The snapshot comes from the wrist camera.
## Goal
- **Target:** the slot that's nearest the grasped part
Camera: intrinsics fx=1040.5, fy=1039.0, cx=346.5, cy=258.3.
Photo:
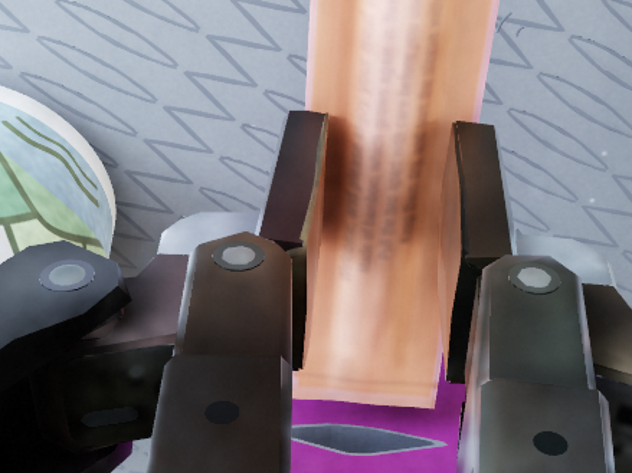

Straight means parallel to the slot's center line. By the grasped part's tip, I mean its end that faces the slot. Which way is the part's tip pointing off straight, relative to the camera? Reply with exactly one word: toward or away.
toward
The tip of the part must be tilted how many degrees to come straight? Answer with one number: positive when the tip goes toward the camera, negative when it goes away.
-2°
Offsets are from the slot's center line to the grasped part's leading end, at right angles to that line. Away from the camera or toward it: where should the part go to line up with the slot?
Toward it
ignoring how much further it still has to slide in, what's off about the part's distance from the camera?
it's too far
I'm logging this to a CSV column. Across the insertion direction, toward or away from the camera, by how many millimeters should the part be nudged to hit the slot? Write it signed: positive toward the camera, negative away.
1.6
